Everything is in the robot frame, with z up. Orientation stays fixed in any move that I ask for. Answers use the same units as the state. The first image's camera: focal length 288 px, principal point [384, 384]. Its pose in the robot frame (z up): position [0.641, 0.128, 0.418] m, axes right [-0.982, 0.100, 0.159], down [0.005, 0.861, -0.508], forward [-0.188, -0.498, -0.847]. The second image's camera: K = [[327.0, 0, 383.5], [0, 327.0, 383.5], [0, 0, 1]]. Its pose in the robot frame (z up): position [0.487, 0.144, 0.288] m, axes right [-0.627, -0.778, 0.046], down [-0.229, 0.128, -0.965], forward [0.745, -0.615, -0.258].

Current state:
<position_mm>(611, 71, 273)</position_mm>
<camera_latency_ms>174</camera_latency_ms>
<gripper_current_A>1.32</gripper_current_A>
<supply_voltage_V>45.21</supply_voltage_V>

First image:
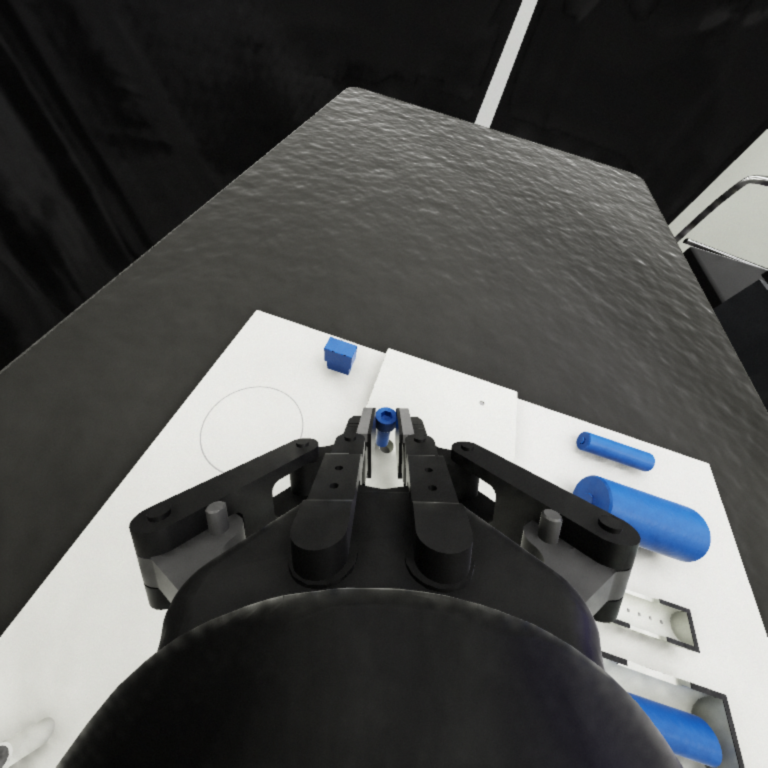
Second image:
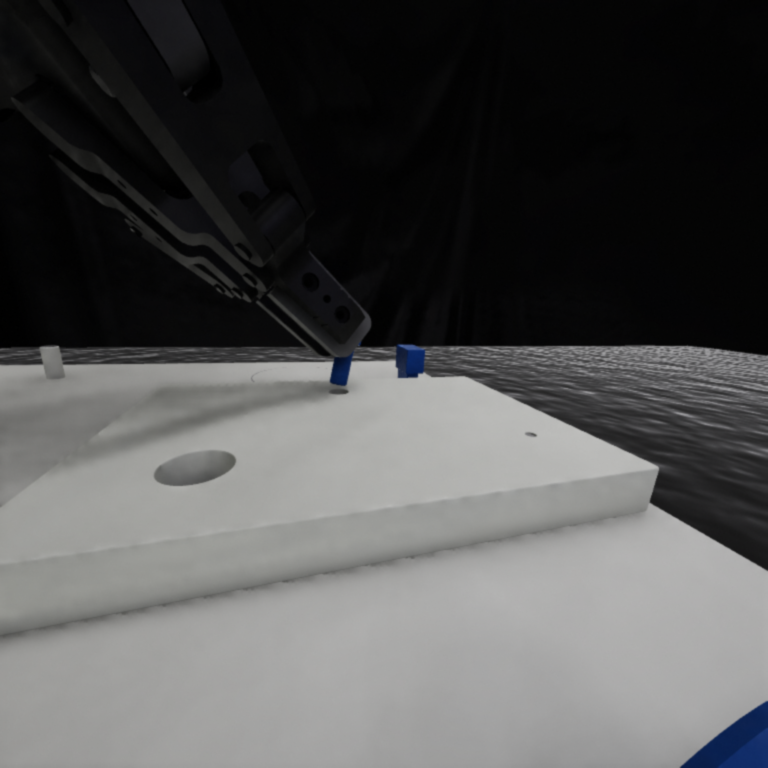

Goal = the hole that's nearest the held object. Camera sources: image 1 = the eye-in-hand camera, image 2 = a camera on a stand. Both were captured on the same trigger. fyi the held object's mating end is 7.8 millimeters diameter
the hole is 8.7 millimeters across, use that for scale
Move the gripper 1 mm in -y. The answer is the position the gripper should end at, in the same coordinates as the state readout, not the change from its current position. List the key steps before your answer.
Now at (611, 71, 273)
Move by (0, -1, 0)
x: 611 + 0 = 611
y: 71 - 1 = 70
z: 273 + 0 = 273
Final answer: (611, 70, 273)
